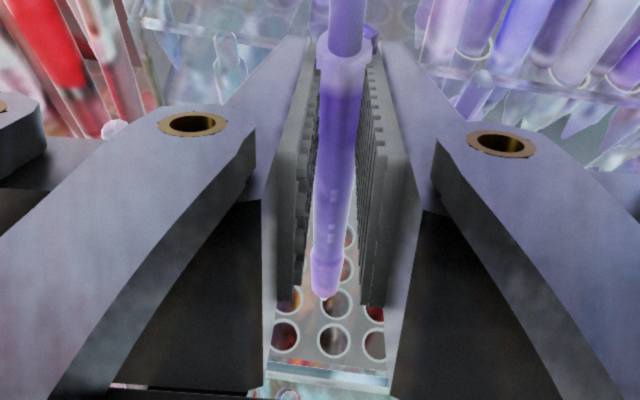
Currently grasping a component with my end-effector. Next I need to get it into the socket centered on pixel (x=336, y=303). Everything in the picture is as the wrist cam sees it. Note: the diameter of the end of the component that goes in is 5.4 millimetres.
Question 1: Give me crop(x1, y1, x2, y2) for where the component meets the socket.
crop(270, 280, 370, 380)
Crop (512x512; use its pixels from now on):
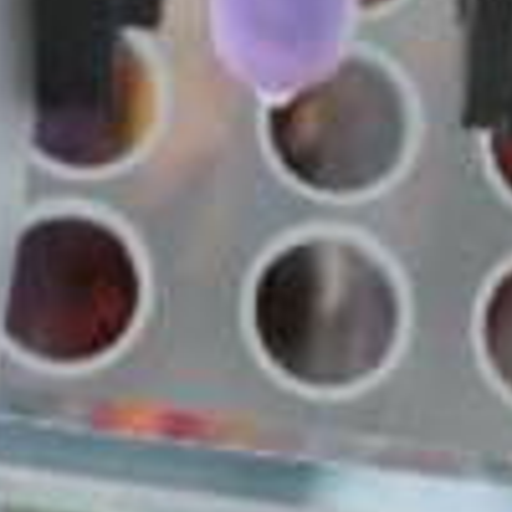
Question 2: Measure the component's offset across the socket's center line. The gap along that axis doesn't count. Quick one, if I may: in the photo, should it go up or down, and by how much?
Down, 1 mm
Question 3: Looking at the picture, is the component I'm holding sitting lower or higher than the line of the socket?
higher
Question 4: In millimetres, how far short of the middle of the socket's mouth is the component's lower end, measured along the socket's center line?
Unclear when looking along the axis: roughly 0 to 9 mm. A look from the side would help.
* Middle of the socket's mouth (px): [339, 120]
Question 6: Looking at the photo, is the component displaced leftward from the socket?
Yes
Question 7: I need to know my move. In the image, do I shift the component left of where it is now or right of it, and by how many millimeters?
Right of it, 6 mm
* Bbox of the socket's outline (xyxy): [268, 49, 409, 191]
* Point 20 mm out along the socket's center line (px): [373, 65]
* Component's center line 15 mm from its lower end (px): [281, 30]
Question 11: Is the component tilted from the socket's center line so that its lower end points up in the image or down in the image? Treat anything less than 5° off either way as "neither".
Down
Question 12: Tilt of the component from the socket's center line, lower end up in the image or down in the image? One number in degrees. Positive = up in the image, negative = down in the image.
-7
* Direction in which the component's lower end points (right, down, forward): [-0.02, 0.51, 0.86]
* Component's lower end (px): [276, 98]
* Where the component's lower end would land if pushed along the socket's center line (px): [270, 109]
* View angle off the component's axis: 19°
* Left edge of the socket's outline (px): [268, 118]
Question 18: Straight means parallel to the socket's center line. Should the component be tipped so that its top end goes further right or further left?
right
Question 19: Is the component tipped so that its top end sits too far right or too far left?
left
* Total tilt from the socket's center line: 8°
